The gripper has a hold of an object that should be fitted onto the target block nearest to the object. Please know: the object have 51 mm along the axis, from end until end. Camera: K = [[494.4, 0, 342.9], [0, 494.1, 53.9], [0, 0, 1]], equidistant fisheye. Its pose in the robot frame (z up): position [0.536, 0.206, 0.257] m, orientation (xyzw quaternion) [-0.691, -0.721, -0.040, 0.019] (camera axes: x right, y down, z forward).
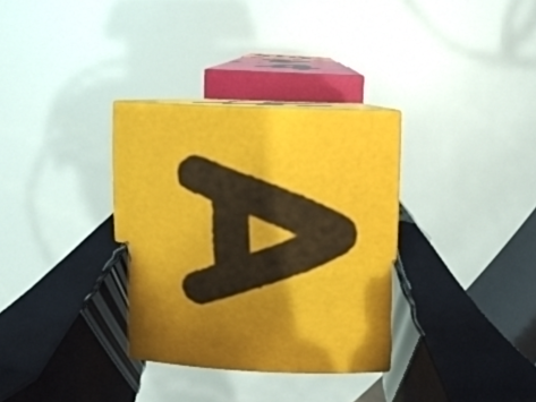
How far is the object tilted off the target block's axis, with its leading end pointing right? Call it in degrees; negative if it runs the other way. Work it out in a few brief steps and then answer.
Leading end at (273, 192)
50 mm back along its center line: (251, 250)
If it were straight, that would be at (257, 279)
The difference has a component of 4.5 px left
At about 5.87 px/mm, that's 4.5 / 5.87 = 0.8 mm
Its back end leans asin(0.8 / 50) = 1° that way, so its leading end points right
Answer: 1

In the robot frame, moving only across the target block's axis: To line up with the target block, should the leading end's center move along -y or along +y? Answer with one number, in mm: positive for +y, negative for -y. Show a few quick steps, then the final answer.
Move right ≈ 1.4 mm, along [-0.04, 1.00, 0.00]
Move down in the image ≈ -5.5 mm, along [1.00, 0.04, 0.00]
y: 1.4 × 1.0 + -5.5 × 0.04 = 1.2 mm
Answer: 1.2

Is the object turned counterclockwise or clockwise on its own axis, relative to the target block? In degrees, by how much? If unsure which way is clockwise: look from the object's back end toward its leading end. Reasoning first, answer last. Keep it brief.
Across its leading end, its midline runs from (183, 187) to (364, 194)
Matched to the target block, that would run from (183, 186) to (364, 195)
So it's rolled about 1° counterclockwise
Answer: 1° counterclockwise

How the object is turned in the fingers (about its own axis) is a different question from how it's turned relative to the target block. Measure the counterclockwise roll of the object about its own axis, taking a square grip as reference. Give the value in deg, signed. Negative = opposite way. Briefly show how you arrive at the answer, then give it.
Across its leading end, its midline runs from (183, 187) to (364, 194)
Square in the fingers, that would run from (183, 187) to (364, 194)
So it's rolled about 0°
Answer: 0

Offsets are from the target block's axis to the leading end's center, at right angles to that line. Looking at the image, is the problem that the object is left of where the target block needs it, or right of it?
It's left of it.

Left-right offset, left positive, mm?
1.4 mm

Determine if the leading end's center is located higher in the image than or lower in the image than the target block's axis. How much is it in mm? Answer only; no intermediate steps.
5.5 mm lower

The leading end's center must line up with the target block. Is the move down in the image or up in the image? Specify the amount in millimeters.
5.5 mm up

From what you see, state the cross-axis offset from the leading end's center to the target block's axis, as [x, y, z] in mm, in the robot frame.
[-5.6, 1.2, 0.0]

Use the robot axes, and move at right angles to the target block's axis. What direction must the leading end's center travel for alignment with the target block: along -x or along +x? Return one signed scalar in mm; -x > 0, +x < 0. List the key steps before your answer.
Move right ≈ 1.4 mm, along [-0.04, 1.00, 0.00]
Move down in the image ≈ -5.5 mm, along [1.00, 0.04, 0.00]
x: 1.4 × -0.04 + -5.5 × 1.0 = -5.6 mm
Answer: 5.6

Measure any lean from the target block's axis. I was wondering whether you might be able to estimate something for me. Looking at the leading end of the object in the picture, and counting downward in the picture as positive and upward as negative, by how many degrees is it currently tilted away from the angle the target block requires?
+6°

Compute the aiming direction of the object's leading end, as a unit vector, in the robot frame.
[0.11, 0.02, -0.99]
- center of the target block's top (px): (281, 151)
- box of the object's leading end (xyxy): [184, 98, 367, 278]
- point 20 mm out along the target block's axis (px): (278, 168)
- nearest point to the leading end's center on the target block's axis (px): (277, 172)
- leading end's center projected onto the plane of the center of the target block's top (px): (277, 168)
